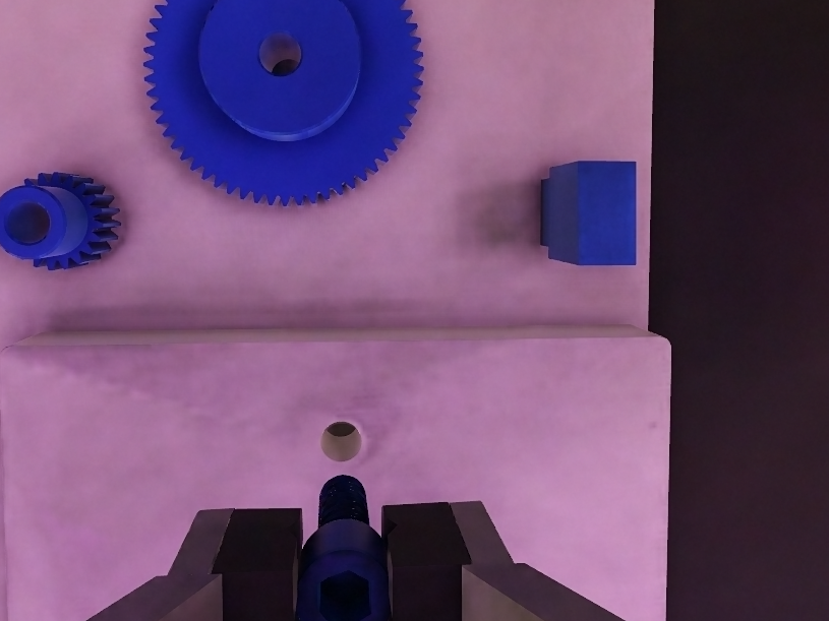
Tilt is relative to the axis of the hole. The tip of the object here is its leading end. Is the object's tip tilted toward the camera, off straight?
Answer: No.
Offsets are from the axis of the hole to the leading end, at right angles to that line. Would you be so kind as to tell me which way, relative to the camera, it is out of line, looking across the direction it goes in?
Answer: Toward the camera
